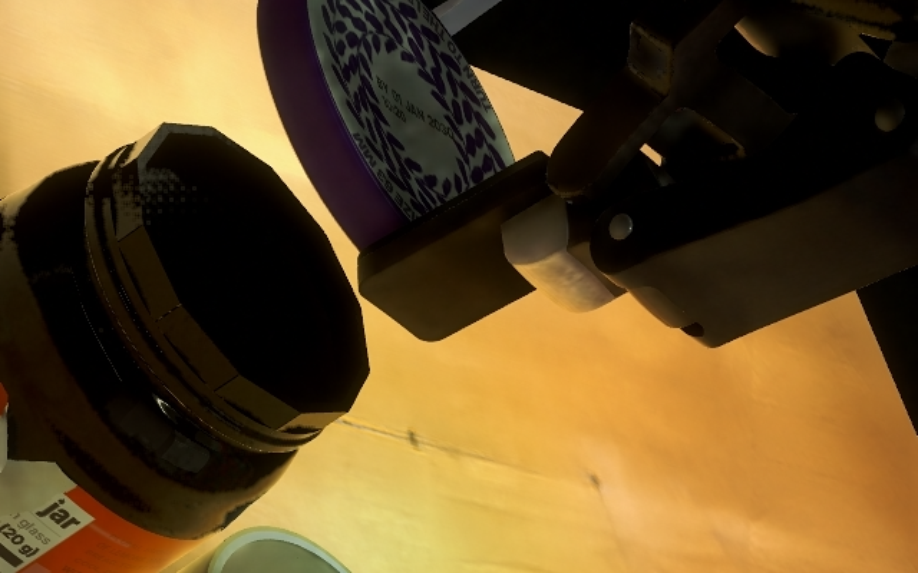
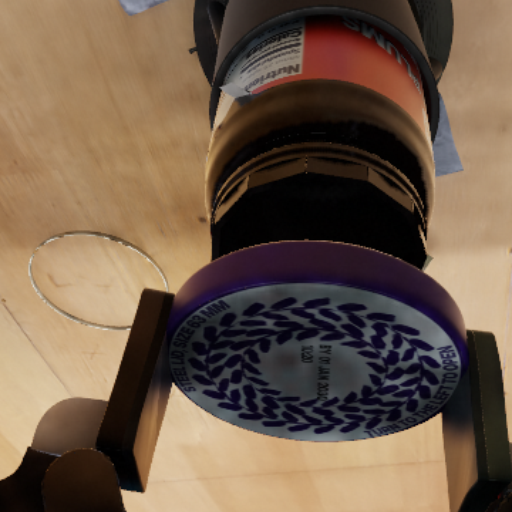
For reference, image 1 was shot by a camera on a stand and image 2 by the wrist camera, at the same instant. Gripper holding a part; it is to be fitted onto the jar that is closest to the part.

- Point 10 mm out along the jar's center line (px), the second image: (317, 287)
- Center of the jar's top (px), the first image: (255, 265)
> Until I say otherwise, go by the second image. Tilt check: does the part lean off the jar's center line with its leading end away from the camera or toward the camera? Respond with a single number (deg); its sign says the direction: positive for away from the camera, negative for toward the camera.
-6
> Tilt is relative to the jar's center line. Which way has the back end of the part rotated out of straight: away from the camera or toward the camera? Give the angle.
Away from the camera, 6°
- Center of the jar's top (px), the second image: (318, 261)
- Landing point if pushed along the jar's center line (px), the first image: (217, 245)
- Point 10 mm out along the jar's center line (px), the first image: (297, 236)
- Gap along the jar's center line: 36 mm
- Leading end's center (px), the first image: (372, 138)
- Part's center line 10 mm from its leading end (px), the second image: (314, 376)
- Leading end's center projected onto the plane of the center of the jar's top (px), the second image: (319, 233)
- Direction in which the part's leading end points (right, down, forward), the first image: [-0.82, 0.43, 0.37]
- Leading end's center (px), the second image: (316, 338)
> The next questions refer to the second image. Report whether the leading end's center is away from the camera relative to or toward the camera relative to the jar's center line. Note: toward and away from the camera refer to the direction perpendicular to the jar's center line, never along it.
Toward
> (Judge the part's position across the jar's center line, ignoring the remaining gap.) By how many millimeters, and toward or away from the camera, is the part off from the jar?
10 mm toward the camera.
